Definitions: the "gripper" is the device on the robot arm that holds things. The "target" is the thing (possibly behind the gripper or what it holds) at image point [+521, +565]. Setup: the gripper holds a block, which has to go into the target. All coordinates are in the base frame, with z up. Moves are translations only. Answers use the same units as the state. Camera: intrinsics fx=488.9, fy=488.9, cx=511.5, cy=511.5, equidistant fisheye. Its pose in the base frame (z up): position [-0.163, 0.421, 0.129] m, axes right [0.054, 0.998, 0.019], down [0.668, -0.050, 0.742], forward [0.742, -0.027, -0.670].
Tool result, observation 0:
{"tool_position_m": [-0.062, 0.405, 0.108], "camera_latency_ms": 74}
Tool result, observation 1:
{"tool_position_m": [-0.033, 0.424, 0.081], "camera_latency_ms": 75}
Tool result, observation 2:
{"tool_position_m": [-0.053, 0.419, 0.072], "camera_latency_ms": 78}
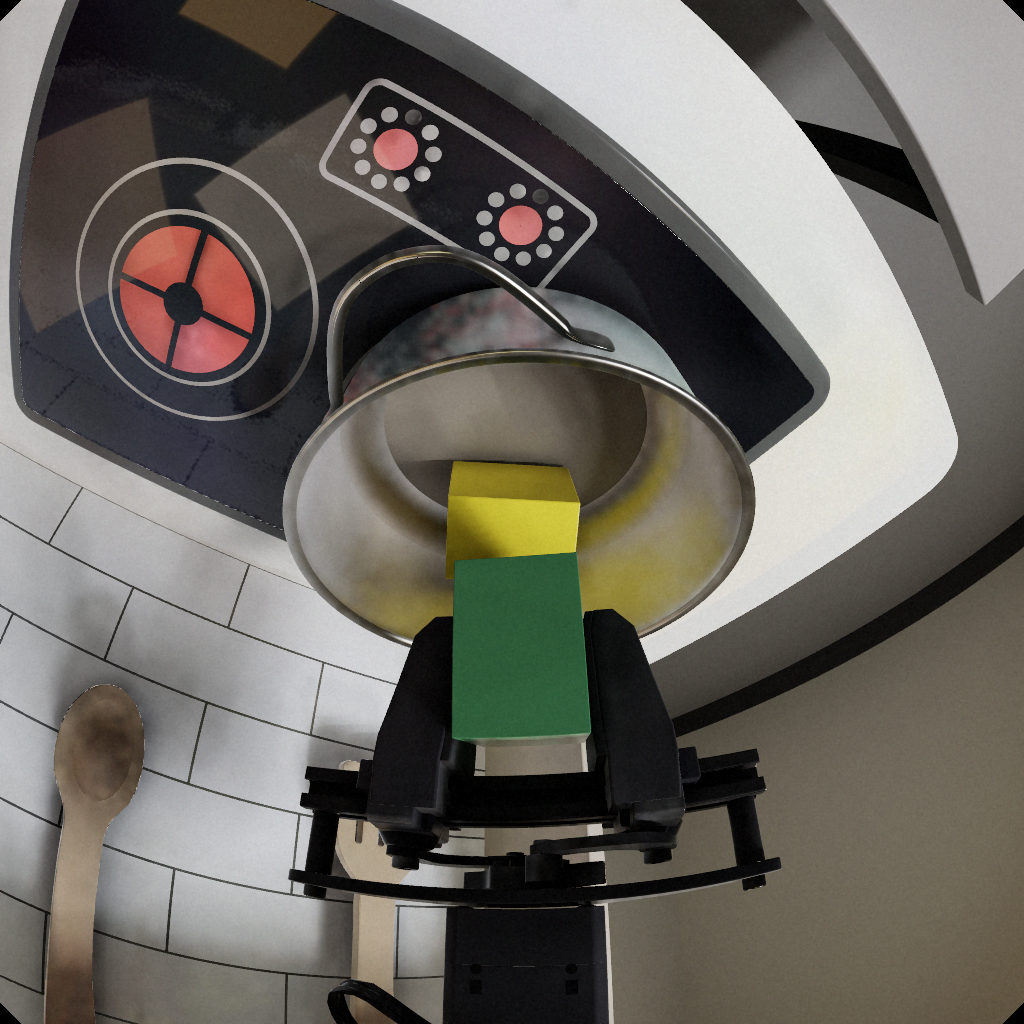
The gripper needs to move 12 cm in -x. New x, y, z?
[-0.173, 0.419, 0.072]

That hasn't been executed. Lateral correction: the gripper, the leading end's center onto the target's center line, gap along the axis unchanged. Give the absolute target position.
[-0.053, 0.419, 0.072]
